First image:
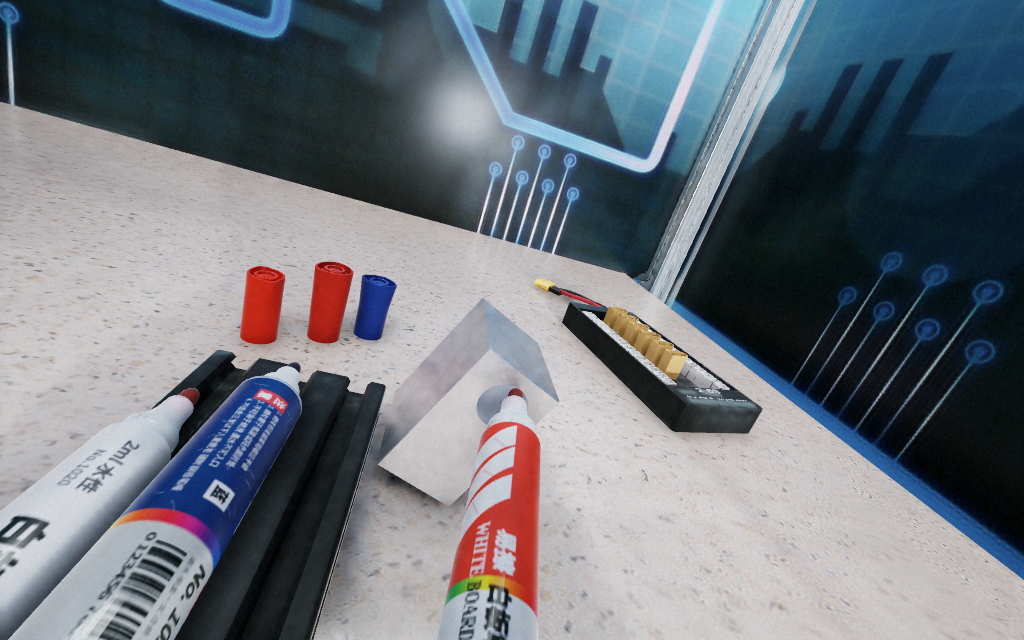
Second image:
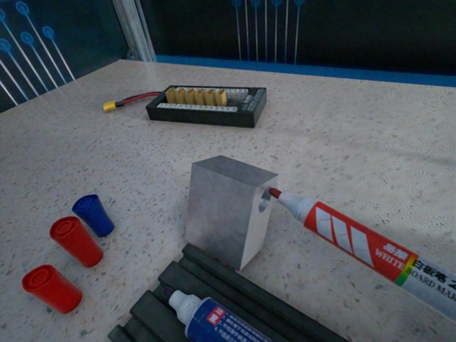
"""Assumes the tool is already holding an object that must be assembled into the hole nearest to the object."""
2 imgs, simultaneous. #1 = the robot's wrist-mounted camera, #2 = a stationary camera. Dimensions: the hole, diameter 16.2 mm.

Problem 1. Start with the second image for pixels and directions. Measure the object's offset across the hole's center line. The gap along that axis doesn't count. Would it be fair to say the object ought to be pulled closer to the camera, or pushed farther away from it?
pushed
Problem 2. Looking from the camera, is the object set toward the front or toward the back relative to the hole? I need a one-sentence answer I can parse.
It is set toward the front.
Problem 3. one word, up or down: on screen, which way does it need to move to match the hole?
down
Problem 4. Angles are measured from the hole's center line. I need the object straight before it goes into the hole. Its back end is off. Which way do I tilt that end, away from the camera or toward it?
Away from the camera.
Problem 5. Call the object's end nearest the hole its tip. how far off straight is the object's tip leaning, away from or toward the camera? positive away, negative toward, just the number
+4°
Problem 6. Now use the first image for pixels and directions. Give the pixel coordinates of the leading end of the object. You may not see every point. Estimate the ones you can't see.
(516, 390)
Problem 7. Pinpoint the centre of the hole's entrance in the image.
(502, 407)
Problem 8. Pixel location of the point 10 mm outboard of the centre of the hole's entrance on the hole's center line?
(505, 426)
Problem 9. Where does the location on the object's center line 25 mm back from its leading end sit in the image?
(510, 443)
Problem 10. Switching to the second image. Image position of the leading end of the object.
(269, 189)
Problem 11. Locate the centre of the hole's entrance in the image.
(265, 199)
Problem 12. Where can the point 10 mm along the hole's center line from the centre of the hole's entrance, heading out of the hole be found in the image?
(281, 206)
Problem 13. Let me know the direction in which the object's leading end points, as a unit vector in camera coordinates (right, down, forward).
[-0.72, -0.43, 0.55]
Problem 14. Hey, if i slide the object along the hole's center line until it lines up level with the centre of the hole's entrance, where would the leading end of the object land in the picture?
(266, 188)
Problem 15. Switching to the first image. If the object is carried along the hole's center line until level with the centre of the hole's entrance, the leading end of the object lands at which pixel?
(515, 388)
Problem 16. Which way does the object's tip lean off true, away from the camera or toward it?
Away
